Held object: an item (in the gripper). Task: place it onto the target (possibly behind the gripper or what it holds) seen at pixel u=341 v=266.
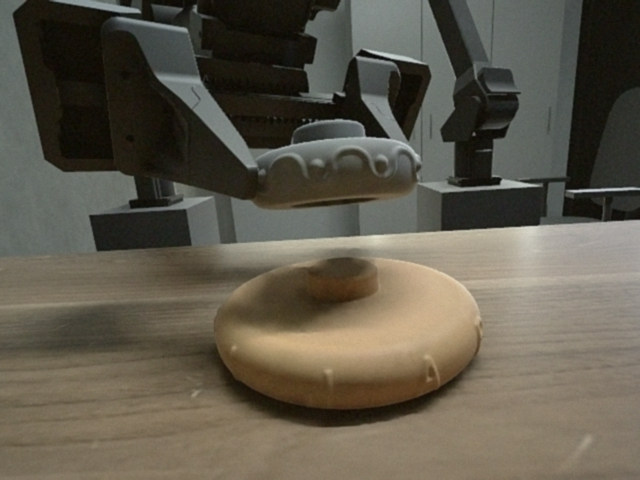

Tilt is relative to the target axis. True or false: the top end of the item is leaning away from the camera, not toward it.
True
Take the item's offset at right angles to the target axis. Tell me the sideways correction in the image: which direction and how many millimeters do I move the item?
Right, 1 mm
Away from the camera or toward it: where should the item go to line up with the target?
Toward it
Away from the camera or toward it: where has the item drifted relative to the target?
Away from it
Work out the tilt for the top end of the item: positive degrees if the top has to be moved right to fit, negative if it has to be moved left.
+2°
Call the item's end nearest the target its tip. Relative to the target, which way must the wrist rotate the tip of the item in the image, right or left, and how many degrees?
Left, 2 degrees
